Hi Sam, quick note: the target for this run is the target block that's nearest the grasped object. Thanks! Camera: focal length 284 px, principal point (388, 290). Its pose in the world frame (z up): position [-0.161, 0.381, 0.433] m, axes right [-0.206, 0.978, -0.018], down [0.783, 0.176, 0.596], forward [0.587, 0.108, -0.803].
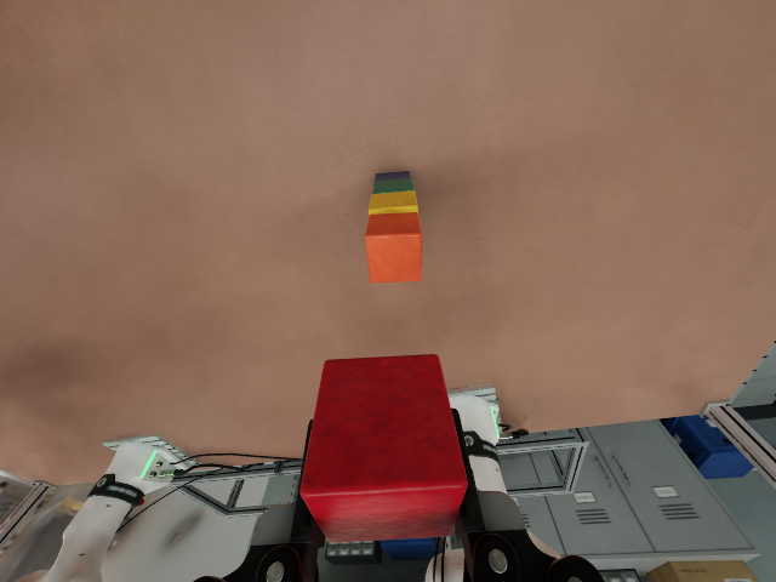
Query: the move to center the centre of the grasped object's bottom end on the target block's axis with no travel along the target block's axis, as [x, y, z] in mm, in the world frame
[14.7, 8.4, 0.0]

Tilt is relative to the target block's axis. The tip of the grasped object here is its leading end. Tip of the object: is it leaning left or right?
Left.

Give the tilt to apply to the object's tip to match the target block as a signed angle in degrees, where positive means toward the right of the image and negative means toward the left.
+3°

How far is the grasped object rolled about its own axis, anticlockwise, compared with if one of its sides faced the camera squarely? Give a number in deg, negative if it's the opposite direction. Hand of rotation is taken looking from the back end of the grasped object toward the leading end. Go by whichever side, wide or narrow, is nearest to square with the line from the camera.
2

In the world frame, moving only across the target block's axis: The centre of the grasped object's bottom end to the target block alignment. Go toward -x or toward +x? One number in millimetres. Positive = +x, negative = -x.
14.7

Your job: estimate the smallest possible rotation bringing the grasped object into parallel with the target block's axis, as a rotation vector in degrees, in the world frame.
[3, 1, 0]

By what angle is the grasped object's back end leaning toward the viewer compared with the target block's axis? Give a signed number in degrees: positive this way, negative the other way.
0

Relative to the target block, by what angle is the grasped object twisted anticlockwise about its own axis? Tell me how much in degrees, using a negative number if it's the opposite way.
-1

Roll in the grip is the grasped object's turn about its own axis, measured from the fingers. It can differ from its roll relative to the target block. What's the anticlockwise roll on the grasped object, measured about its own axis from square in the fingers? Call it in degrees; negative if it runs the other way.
-2

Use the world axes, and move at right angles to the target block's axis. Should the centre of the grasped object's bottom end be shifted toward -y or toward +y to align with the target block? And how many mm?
8.4 mm +y

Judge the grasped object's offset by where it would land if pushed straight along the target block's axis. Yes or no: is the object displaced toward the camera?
Yes

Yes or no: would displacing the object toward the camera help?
No
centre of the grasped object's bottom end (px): (383, 389)
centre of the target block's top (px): (394, 260)
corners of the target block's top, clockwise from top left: (364, 236), (422, 234), (421, 282), (369, 283)
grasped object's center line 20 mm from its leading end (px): (385, 431)
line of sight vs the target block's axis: 30°
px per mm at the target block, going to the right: 1.1
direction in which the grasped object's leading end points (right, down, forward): [-0.03, -0.59, 0.80]
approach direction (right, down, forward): [0.02, -0.60, 0.80]
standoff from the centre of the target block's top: 146.1 mm
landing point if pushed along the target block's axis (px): (388, 244)
